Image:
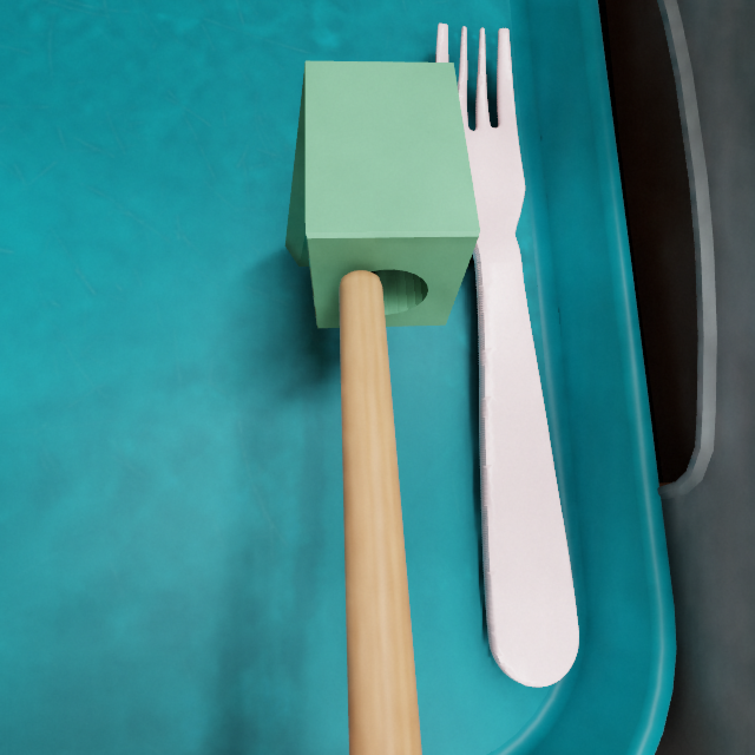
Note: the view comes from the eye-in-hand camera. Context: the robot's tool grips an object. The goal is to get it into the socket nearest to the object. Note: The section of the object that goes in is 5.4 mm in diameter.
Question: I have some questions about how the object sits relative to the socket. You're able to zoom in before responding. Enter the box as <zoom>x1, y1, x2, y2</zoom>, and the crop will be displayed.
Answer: <zoom>200, 130, 540, 470</zoom>
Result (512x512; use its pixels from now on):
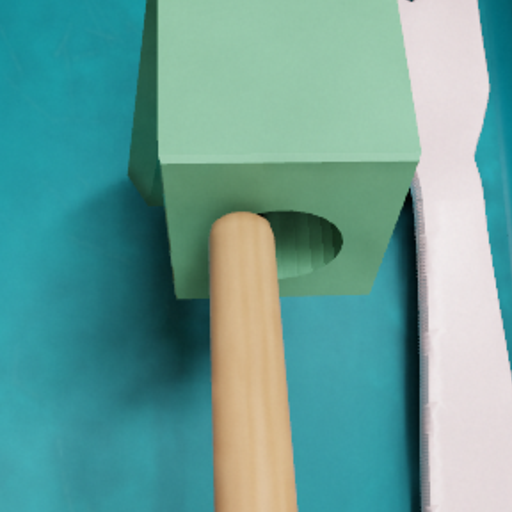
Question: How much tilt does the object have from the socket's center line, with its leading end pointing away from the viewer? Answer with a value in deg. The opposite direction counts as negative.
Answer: -1
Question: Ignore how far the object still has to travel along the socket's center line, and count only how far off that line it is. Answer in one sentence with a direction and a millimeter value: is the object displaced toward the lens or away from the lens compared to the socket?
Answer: It is displaced 5.7 mm toward the lens.
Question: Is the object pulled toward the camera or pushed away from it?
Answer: pulled
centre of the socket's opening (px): (278, 247)
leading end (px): (240, 224)
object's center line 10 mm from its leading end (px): (246, 343)
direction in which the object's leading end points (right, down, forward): [-0.06, -0.93, 0.35]
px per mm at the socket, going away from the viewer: 6.2
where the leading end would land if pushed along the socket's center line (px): (239, 211)
